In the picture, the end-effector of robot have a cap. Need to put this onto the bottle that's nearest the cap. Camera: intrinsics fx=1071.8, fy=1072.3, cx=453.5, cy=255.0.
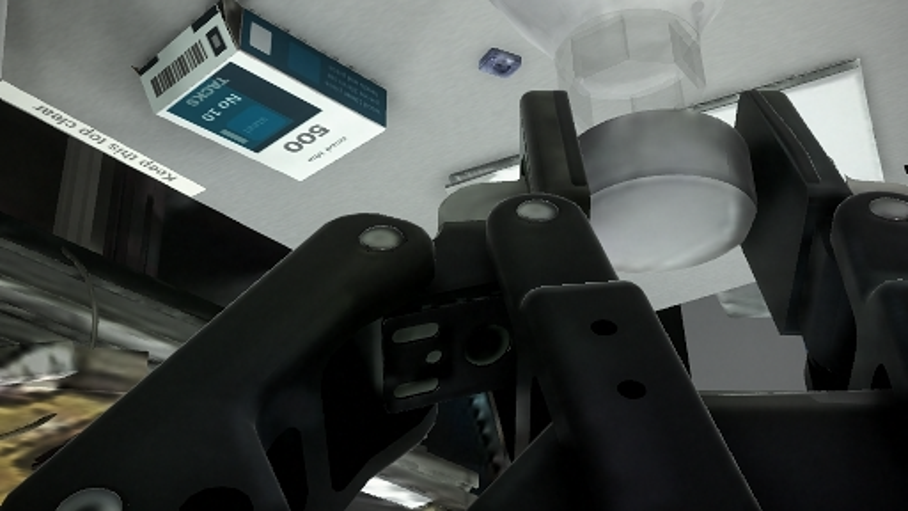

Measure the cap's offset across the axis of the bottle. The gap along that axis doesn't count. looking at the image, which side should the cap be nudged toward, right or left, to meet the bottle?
left

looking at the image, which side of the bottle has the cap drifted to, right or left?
right

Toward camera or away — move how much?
5.9 mm away from the camera.

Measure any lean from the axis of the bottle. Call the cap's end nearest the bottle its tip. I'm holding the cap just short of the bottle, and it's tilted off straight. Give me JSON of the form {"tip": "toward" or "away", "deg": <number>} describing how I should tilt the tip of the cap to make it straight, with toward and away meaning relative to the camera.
{"tip": "toward", "deg": 2}
